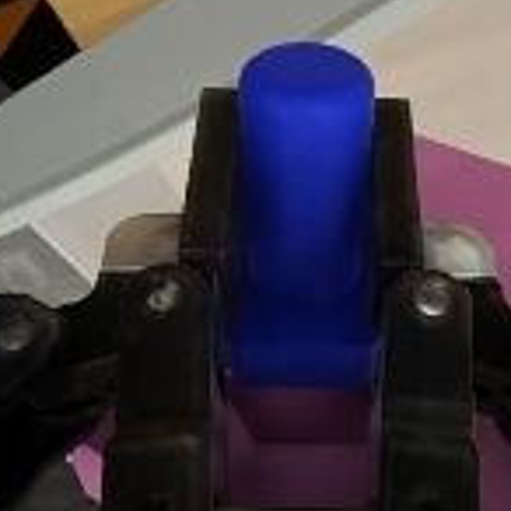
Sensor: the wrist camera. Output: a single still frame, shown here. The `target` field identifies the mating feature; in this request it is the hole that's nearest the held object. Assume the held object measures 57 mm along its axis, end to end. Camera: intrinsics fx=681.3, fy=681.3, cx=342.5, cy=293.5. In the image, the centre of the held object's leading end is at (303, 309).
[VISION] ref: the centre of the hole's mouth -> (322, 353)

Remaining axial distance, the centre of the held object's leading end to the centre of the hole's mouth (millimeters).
1.8 mm
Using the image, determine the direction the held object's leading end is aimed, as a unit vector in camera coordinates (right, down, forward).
[-0.05, 0.71, 0.71]
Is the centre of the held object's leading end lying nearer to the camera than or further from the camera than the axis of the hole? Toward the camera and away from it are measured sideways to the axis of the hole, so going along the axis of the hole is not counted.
further
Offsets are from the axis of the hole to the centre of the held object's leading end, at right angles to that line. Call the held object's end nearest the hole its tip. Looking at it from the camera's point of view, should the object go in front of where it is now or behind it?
front
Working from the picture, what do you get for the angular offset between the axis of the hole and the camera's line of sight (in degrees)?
39.5
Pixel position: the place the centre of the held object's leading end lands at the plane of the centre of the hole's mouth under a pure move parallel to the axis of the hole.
(303, 315)
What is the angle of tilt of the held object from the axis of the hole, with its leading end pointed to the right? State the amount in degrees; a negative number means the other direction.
0.1
